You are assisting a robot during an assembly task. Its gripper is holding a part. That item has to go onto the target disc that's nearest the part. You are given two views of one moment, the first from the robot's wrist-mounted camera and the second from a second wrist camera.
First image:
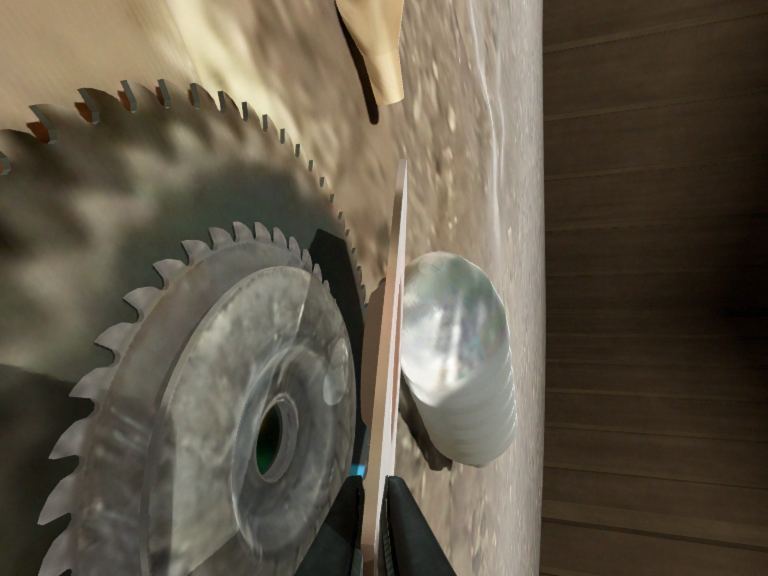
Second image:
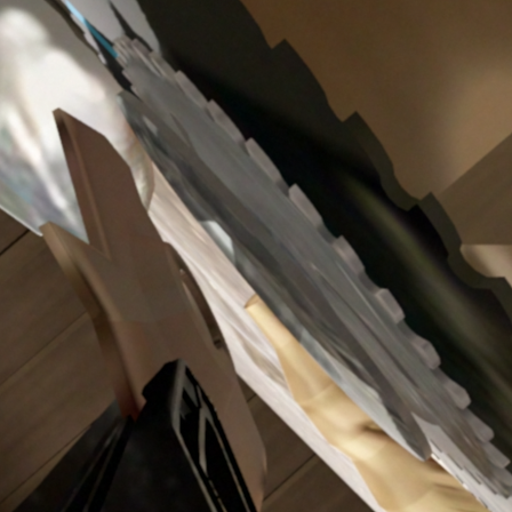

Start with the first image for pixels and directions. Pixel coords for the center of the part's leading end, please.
(368, 355)

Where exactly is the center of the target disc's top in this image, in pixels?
(293, 431)

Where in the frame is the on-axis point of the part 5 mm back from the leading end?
(385, 356)

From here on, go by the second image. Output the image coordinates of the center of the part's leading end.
(201, 310)

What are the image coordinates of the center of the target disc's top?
(263, 294)

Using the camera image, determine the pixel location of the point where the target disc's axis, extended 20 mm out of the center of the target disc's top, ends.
(191, 357)

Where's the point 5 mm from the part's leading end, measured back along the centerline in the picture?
(183, 319)

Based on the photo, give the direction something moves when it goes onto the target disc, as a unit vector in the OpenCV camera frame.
[0.76, -0.65, 0.06]

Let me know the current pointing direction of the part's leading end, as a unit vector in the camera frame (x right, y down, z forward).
[0.88, -0.46, -0.09]

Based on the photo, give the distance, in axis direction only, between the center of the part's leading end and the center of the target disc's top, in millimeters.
13 mm

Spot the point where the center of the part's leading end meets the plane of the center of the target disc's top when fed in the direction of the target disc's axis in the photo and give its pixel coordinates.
(240, 276)

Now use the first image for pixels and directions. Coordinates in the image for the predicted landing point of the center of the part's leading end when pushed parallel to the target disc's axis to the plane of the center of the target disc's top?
(329, 354)

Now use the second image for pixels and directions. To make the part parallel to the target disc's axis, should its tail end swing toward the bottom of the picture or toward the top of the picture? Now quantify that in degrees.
down, 14°

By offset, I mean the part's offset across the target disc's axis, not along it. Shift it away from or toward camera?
Toward

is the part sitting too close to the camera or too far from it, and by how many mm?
too far from the camera, 27 mm

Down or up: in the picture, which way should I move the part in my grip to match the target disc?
down

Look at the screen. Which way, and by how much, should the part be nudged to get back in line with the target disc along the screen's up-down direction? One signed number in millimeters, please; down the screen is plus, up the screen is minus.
+6 mm

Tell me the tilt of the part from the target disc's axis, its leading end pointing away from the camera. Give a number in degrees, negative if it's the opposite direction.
-6

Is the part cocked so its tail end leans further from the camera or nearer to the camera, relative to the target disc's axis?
further
